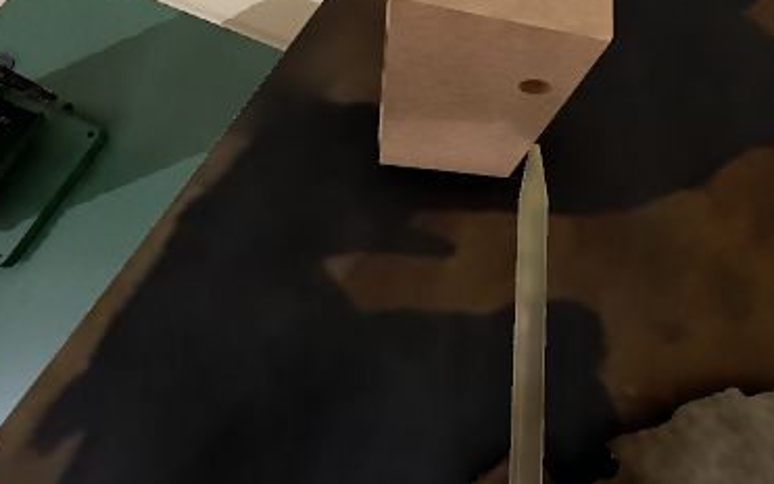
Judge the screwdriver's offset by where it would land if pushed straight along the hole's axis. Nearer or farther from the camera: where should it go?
nearer

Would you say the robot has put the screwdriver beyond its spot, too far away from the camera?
Yes

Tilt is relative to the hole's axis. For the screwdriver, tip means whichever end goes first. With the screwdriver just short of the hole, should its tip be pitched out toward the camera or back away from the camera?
Back away from the camera

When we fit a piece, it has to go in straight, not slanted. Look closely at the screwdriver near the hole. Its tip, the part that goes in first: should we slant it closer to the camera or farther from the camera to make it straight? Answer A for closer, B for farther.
B

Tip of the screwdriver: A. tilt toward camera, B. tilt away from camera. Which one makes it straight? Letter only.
B
